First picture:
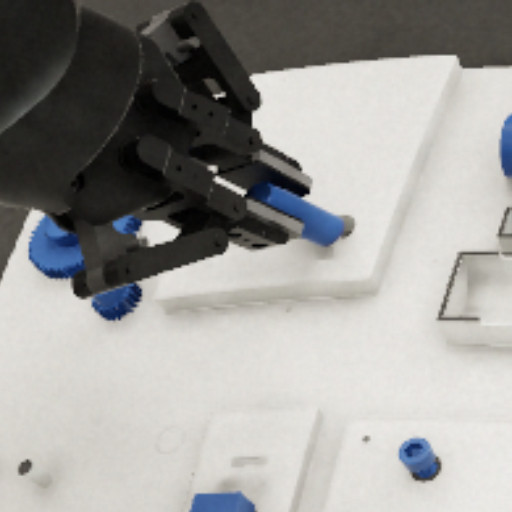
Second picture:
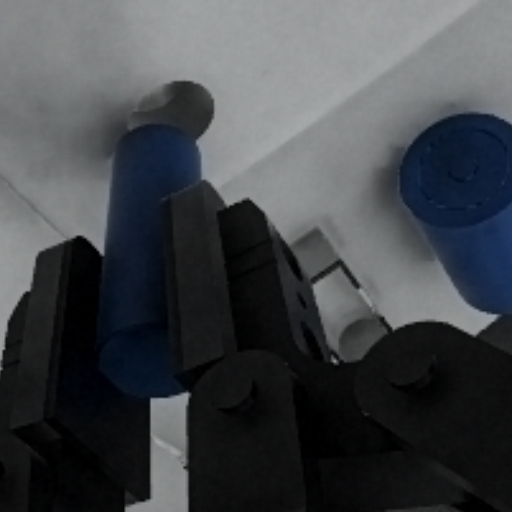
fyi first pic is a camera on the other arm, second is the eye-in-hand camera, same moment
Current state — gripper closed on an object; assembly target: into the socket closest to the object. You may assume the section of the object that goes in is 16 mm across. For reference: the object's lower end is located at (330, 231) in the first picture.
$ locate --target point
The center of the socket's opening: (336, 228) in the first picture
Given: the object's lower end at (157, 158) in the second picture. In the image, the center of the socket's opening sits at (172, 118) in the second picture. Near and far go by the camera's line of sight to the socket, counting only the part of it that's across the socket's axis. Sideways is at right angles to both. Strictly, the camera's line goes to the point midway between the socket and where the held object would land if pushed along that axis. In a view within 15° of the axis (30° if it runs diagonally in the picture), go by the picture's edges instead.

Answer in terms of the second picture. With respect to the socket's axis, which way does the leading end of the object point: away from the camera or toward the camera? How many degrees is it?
Away, 14°
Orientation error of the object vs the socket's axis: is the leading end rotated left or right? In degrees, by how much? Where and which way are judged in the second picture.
Right, 16°
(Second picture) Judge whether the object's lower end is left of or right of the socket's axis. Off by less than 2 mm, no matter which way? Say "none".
Left
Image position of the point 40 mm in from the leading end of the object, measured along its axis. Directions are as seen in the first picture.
(271, 204)
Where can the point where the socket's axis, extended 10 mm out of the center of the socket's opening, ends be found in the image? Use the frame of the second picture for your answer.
(192, 151)
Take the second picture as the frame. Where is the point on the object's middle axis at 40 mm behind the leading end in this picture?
(155, 314)
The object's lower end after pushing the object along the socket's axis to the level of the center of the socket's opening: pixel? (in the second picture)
(146, 138)
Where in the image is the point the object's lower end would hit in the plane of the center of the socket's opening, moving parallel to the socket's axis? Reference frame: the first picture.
(334, 238)
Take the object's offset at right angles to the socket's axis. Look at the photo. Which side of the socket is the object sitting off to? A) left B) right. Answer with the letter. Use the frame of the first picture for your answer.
A
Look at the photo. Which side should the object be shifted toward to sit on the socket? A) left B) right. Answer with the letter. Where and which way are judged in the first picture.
B
